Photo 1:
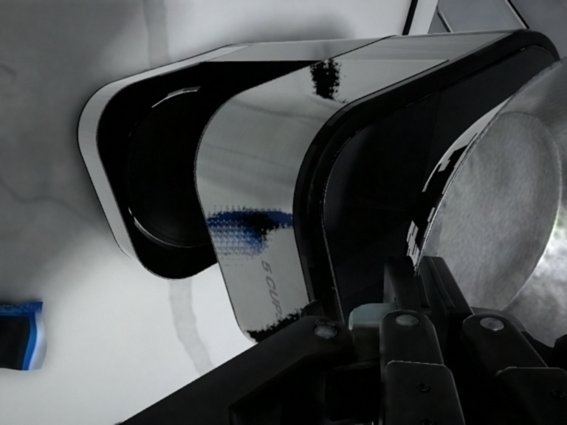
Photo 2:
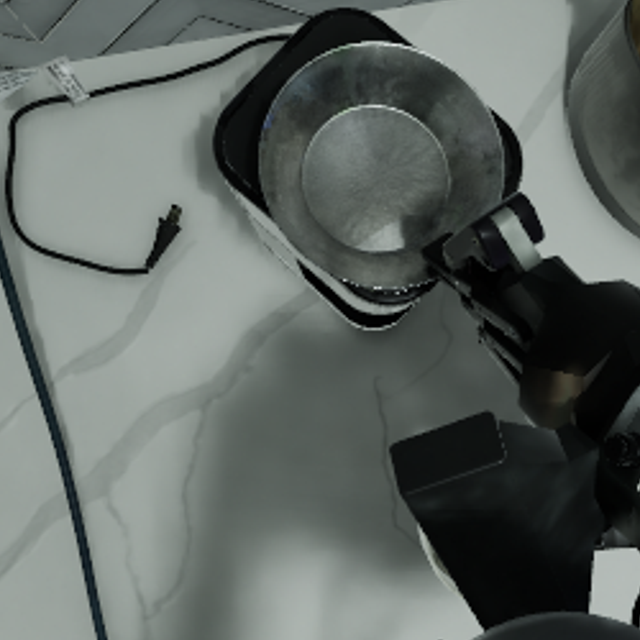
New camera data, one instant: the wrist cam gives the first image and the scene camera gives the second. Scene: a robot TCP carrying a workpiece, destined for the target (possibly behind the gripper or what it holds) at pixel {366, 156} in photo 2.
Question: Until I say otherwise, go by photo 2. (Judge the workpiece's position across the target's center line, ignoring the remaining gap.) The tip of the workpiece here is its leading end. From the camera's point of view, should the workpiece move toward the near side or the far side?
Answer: Toward the far side.

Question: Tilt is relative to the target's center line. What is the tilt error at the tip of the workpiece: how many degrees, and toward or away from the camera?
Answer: 1.6° toward the camera

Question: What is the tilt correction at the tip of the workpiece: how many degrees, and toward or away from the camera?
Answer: 1.6° away from the camera

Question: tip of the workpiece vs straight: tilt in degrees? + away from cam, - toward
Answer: -1.6°

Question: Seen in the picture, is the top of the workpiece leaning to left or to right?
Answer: right

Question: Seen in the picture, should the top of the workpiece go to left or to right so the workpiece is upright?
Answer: left

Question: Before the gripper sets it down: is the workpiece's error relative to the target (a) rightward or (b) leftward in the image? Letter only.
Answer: a

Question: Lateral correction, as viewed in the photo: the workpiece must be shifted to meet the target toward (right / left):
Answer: Left

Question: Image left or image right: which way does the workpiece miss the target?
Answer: Image right
